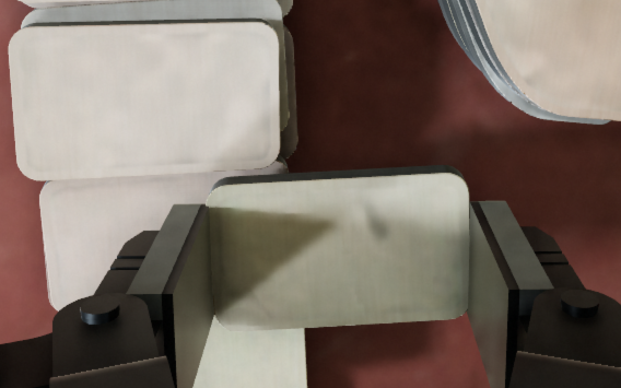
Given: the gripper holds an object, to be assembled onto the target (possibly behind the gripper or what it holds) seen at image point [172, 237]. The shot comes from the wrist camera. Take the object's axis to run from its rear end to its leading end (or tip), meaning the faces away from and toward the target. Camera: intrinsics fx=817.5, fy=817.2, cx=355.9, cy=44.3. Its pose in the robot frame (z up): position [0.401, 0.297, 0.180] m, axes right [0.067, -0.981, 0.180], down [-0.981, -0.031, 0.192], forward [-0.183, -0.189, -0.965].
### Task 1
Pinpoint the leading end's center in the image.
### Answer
(340, 242)
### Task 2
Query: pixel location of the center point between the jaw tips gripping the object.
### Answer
(340, 260)
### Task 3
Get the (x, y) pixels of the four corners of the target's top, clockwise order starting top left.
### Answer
(35, 179), (289, 155), (297, 290), (52, 320)
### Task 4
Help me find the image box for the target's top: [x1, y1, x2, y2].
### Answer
[35, 155, 297, 320]
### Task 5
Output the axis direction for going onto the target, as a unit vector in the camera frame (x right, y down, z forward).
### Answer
[-0.18, -0.19, 0.96]
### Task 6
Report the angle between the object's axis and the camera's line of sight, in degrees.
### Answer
24 degrees
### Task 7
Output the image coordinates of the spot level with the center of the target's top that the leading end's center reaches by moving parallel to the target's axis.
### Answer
(330, 216)
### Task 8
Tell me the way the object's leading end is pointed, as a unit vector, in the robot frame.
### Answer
[-0.01, -0.15, -0.99]
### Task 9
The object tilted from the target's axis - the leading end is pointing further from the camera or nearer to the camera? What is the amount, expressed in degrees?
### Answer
Further, 2 degrees
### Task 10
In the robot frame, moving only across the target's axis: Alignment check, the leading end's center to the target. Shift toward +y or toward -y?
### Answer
+y
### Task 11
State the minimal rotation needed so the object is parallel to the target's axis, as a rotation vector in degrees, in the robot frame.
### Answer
[9, -1, 0]
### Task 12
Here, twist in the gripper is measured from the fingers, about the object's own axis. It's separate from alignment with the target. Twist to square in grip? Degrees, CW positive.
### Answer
+3°
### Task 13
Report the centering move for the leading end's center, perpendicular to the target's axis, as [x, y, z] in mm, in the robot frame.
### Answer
[-4.1, 31.3, 0.0]
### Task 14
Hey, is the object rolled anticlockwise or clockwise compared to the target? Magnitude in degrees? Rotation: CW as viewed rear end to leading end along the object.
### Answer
Anticlockwise, 1 degree
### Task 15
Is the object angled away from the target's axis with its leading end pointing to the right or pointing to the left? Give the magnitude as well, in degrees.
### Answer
Right, 9 degrees
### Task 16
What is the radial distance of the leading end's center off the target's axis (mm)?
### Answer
32 mm
